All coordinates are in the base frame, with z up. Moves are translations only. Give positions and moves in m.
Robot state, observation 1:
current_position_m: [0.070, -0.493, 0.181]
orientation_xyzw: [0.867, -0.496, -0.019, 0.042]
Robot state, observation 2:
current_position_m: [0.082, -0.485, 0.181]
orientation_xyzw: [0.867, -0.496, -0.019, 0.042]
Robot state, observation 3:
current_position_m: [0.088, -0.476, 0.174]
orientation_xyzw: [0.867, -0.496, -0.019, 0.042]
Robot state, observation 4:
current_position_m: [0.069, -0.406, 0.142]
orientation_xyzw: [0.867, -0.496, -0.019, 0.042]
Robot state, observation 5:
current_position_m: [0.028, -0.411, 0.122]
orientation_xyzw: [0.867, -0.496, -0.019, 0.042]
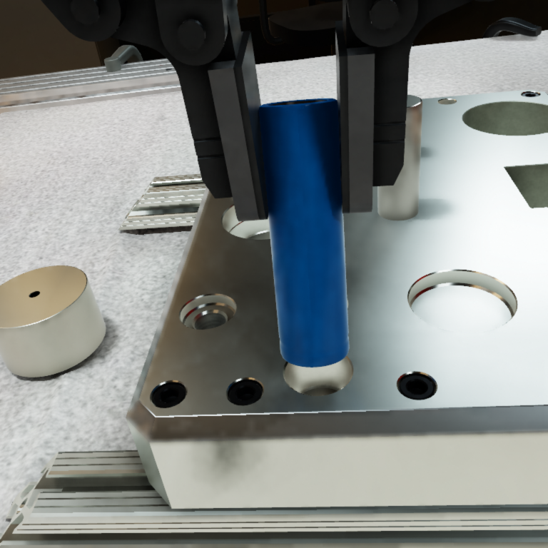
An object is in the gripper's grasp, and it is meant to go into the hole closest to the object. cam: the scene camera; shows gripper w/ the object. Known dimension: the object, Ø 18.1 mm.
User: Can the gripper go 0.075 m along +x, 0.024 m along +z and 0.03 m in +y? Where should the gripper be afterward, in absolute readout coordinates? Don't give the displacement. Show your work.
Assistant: Now at [0.028, -0.411, 0.122]
Move by [0.075, 0.030, 0.024]
x: 0.028 + 0.075 = 0.103
y: -0.411 + 0.030 = -0.381
z: 0.122 + 0.024 = 0.146
Answer: [0.103, -0.381, 0.146]
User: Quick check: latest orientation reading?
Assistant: [0.867, -0.496, -0.019, 0.042]
